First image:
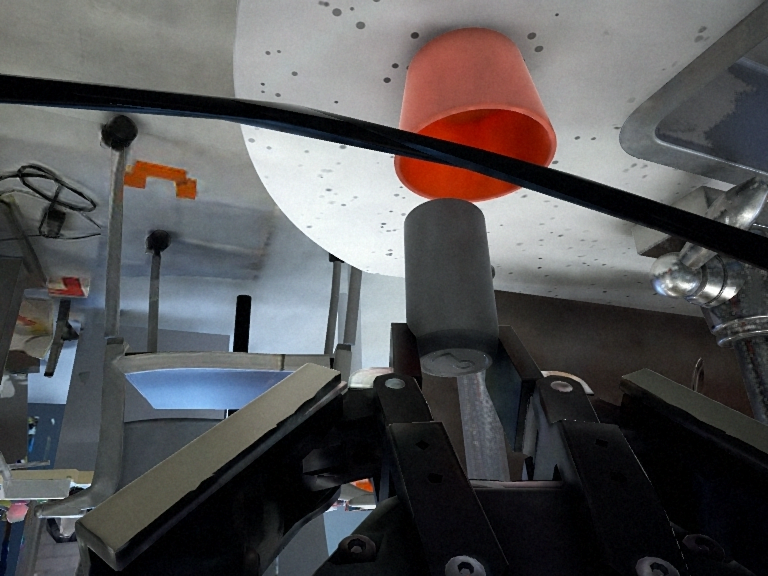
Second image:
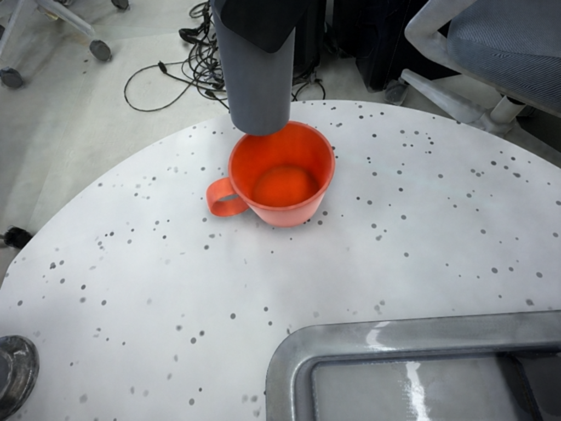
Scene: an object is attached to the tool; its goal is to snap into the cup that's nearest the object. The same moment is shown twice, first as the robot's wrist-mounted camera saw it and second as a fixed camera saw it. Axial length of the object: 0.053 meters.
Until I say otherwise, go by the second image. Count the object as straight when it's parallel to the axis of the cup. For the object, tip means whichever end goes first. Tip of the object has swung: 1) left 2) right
1

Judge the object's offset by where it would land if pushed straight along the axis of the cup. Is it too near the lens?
No

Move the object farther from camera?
No

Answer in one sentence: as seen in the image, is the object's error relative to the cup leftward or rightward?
Its error is leftward.

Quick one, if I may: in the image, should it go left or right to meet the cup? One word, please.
right

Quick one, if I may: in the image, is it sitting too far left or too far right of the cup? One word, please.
left

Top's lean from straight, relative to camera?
3.9° away from the camera.

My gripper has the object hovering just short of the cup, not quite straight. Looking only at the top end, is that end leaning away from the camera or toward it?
Away from the camera.
